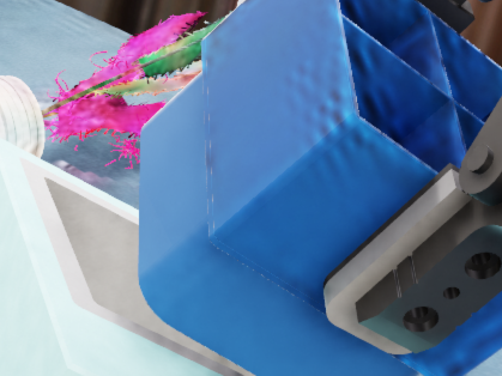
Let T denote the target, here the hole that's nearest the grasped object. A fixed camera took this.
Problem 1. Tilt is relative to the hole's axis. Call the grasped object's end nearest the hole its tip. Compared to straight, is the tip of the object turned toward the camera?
No
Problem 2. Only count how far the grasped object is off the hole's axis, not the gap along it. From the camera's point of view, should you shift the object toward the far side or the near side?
The far side
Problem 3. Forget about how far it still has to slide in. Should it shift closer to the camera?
No
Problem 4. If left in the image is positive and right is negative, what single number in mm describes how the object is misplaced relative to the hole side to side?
-6.9 mm
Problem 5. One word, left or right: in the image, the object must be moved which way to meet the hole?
left
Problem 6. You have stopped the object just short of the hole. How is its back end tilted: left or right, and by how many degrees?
Right, 14°
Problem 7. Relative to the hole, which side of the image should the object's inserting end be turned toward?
Right
